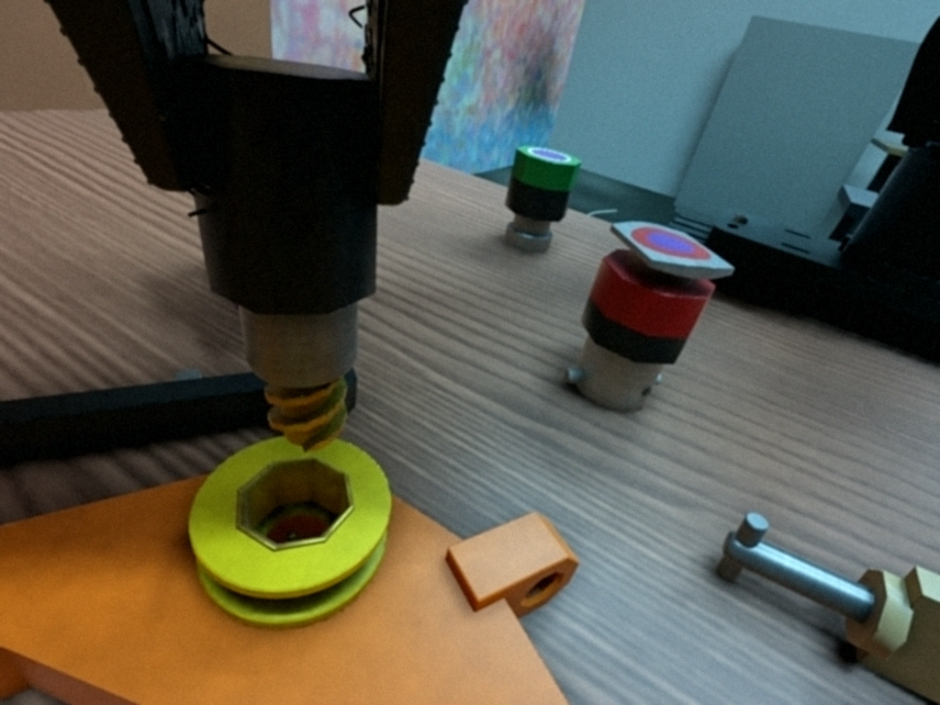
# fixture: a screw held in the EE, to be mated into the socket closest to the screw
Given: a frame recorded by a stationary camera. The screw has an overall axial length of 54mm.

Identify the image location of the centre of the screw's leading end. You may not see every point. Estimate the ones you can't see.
[309, 431]
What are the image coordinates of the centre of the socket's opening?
[296, 498]
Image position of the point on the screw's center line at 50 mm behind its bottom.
[286, 101]
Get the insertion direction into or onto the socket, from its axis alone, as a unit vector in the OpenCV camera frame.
[-0.18, 0.82, 0.55]
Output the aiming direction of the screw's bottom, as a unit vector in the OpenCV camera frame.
[-0.12, 0.84, 0.53]
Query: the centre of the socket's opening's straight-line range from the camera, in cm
9.7 cm
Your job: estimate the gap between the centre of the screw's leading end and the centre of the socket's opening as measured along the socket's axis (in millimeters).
14.5 mm
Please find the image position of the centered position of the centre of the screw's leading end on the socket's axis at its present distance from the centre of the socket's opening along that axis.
[294, 440]
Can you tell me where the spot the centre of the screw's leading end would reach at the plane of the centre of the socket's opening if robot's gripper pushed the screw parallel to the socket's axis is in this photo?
[309, 488]
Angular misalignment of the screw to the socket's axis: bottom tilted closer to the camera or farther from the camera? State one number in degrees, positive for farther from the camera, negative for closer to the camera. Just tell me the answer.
-2.5
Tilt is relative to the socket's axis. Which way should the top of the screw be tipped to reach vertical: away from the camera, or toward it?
toward
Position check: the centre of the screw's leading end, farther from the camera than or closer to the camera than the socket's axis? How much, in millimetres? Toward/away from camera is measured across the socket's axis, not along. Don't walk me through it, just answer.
farther, 2.0 mm
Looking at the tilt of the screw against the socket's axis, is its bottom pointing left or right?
right
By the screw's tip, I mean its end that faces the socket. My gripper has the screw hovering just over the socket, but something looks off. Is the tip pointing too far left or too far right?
Too far right.
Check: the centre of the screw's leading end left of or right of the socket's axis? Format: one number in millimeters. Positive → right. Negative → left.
+2.4
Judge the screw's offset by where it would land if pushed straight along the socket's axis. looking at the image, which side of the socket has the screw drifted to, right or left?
right
